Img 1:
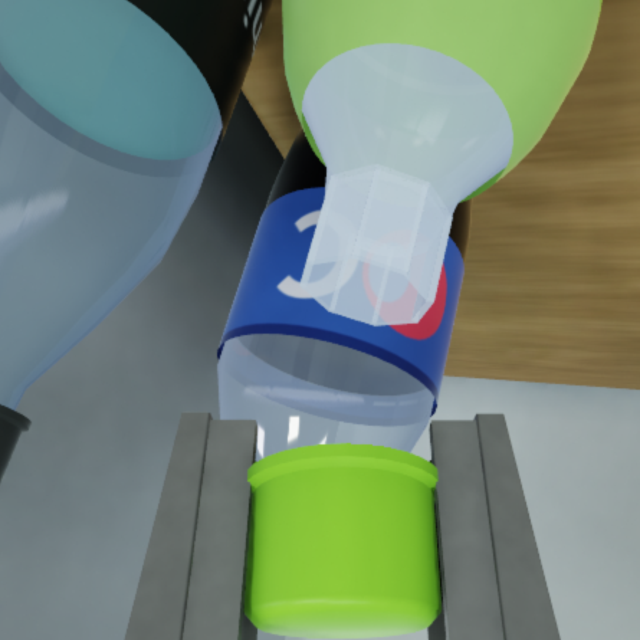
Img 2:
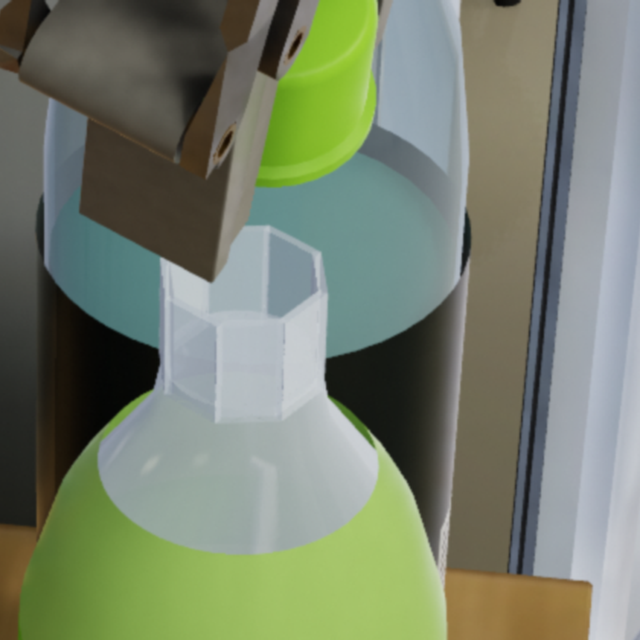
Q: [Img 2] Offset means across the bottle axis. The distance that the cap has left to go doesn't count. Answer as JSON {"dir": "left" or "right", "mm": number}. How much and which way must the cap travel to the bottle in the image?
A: {"dir": "left", "mm": 2.0}
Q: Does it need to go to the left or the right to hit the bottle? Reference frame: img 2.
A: left
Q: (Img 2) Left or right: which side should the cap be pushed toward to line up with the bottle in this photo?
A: left
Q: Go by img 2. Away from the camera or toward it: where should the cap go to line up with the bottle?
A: Away from it
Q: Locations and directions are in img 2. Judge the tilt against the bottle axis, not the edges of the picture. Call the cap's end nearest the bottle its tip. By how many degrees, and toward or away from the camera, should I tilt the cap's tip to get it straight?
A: 17 degrees, toward the camera.
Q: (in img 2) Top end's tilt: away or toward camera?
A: toward
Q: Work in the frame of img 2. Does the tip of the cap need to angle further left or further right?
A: Further right
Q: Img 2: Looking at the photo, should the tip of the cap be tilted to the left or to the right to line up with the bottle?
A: To the right.
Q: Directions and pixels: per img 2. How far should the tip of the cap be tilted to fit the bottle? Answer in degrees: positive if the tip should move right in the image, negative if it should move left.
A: +3°
